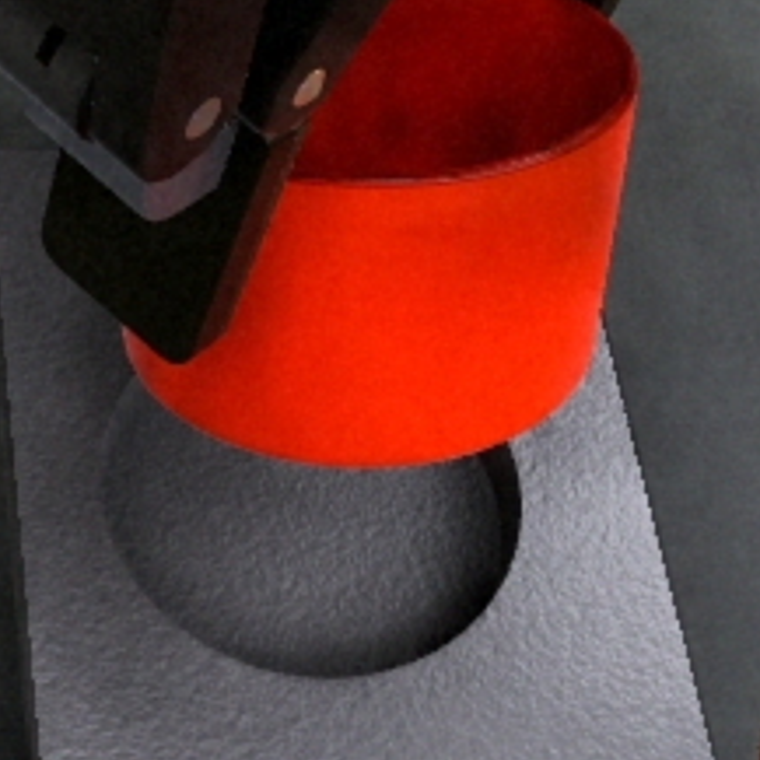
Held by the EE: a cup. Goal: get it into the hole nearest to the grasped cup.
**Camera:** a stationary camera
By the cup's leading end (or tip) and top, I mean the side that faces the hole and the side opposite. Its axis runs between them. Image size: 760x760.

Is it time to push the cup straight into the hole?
Not yet. Swing the cup's top 15 degrees to the right and 21 degrees nearer to the camera, pivoting on its leading end. Then guide it straight in.

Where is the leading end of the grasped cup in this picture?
[362, 337]

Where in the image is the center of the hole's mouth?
[317, 482]

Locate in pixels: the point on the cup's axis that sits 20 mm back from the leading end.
[362, 199]

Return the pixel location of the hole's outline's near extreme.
[259, 668]

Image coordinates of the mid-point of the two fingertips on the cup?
[313, 207]

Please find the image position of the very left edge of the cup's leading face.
[137, 313]

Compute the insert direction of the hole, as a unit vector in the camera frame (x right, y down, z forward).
[-0.27, 0.43, 0.86]

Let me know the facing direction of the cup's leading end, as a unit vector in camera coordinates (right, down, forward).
[-0.07, 0.75, 0.66]

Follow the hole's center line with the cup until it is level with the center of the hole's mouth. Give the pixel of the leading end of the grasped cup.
[318, 478]

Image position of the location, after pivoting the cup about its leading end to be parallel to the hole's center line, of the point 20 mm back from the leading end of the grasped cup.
[391, 245]
